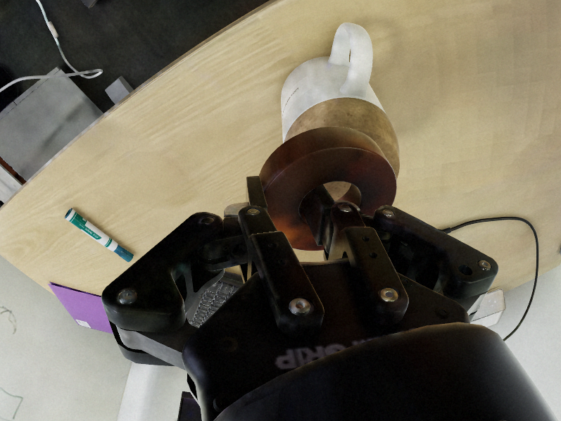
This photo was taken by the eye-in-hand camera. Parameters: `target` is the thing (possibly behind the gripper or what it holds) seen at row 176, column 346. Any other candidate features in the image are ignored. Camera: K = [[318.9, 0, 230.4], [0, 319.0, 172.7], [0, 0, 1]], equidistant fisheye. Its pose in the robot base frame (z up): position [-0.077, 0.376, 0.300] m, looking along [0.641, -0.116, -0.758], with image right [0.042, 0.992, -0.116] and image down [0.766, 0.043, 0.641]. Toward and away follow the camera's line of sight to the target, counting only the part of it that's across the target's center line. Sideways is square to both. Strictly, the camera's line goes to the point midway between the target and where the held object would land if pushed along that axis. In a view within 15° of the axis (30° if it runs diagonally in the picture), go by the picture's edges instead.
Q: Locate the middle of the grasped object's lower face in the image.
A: [322, 183]
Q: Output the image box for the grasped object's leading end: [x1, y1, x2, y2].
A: [256, 125, 384, 227]
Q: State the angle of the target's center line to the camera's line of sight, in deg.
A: 42°
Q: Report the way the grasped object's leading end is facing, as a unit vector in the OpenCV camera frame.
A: [-0.01, -0.63, 0.78]
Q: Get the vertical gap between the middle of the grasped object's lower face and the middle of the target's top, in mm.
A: 28.1 mm
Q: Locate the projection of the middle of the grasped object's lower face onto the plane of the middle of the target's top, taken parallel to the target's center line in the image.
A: [318, 153]
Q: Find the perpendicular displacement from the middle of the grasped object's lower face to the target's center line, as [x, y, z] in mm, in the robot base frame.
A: [17.6, 22.1, 0.0]
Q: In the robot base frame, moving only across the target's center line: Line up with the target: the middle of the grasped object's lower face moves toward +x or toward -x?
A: +x
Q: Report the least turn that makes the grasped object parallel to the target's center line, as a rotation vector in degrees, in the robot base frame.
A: [8, 1, 0]
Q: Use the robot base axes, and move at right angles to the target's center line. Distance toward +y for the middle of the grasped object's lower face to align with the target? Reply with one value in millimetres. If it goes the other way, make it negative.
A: 22.1
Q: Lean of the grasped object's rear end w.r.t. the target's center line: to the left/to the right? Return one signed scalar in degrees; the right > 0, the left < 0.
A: 8
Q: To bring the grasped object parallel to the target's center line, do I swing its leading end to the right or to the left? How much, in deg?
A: right, 8°
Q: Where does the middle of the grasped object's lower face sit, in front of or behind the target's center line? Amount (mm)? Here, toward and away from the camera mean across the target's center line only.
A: in front, 23.7 mm
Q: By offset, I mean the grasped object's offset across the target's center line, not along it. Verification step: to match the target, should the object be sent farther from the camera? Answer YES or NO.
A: YES
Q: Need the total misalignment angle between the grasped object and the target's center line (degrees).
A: 8°
